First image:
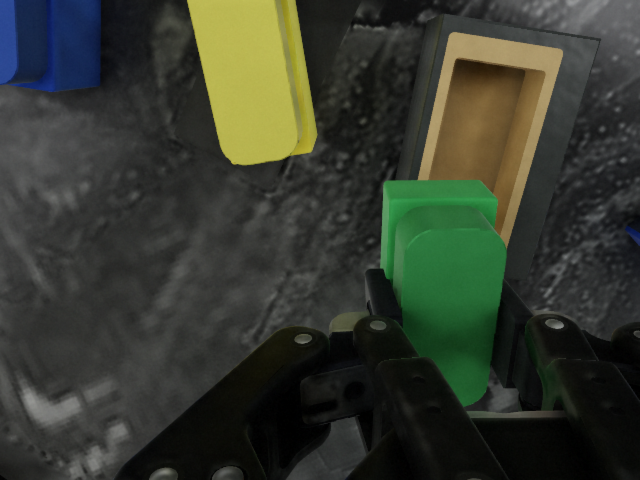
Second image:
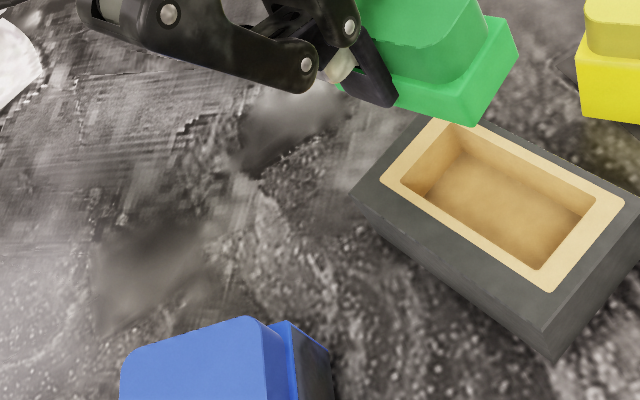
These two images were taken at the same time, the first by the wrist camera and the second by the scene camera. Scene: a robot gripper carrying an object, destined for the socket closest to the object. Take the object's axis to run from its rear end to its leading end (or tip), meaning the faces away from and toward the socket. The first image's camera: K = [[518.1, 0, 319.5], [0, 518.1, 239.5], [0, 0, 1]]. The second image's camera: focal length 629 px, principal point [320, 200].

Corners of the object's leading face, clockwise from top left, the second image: [378, 27], [520, 54], [474, 129], [336, 89]
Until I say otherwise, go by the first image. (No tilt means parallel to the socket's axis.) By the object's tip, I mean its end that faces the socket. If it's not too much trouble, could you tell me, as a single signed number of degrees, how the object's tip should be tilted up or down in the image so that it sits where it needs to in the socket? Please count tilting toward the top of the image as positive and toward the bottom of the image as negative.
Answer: -4°
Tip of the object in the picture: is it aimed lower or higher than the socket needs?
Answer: higher
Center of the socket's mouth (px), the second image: [490, 189]
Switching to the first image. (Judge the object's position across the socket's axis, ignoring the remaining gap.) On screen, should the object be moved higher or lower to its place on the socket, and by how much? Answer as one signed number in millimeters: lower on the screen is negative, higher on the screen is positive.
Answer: +34.4 mm
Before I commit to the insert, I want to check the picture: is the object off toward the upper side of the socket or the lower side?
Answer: It's off toward the lower side in the picture.
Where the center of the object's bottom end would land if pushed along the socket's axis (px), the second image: [440, 116]
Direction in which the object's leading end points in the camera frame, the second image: [0.47, 0.47, 0.75]
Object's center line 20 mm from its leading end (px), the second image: [400, 36]
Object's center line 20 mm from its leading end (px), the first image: [437, 297]
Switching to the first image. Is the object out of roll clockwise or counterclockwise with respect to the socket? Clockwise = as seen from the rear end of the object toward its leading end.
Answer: Counterclockwise
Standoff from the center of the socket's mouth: 27.4 mm
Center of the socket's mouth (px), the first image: [478, 154]
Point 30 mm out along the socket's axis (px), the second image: [472, 144]
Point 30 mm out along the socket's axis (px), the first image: [501, 171]
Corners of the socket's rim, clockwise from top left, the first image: [455, 56], [546, 71], [498, 241], [417, 228]
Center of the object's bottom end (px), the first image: [425, 268]
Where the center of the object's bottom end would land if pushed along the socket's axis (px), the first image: [415, 241]
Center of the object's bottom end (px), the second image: [421, 73]
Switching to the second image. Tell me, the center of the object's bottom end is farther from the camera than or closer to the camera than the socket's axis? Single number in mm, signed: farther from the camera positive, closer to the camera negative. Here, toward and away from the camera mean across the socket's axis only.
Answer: 39.7
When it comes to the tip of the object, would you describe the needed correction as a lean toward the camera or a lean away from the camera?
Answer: Away
